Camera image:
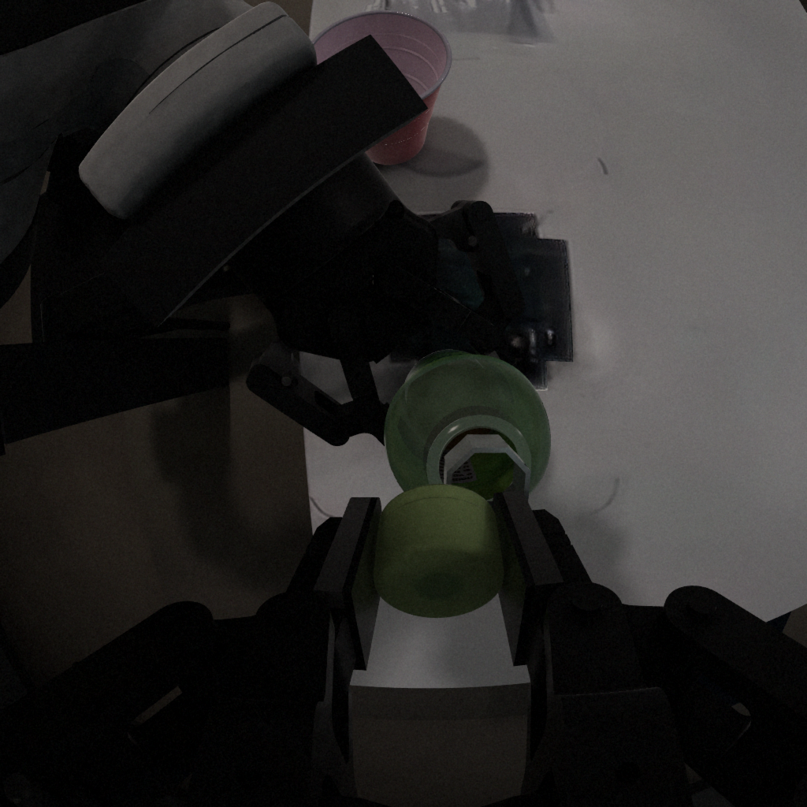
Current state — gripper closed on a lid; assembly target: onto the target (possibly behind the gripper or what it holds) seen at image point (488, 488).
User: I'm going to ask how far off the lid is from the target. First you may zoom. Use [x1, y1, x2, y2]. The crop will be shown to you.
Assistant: [190, 310, 510, 630]
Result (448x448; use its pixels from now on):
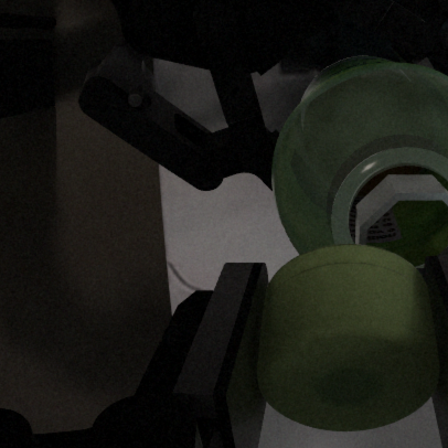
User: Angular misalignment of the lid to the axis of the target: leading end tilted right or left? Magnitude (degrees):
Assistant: right, 4 degrees
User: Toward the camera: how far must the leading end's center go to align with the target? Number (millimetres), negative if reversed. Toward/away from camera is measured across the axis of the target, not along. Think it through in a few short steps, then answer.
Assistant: Leading end at (346, 306), target at (418, 250)
Gap along the axis ≈ 8.1 mm
Pushed straight on, it lands at (346, 287)
Its miss has a component of 21.7 px away from the camera
Scale that way ≈ 4.84 px/mm
Offset = 21.7 / 4.84 = 4.5 mm
So: 4.5
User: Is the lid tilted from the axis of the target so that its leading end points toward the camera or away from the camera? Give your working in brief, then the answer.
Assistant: If it were straight, the lid would be seen about 26° from end-on
It's seen about 46° from end-on
Its rear end leans 46 - 26 = 20° away from the camera, so its leading end points toward the camera
So: toward
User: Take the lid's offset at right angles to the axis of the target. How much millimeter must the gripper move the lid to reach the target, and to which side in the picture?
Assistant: 14.7 mm to the right
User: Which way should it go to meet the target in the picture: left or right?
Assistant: Right
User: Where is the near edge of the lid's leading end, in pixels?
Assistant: (328, 245)
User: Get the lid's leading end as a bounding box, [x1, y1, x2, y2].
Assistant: [264, 244, 428, 357]
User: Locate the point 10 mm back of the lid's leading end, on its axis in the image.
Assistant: (347, 349)
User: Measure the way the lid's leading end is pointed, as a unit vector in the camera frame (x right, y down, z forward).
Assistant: [0.05, -0.47, 0.88]
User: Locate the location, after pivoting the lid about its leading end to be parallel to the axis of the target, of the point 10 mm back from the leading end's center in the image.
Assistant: (347, 334)
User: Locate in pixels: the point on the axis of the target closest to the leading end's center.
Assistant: (424, 266)
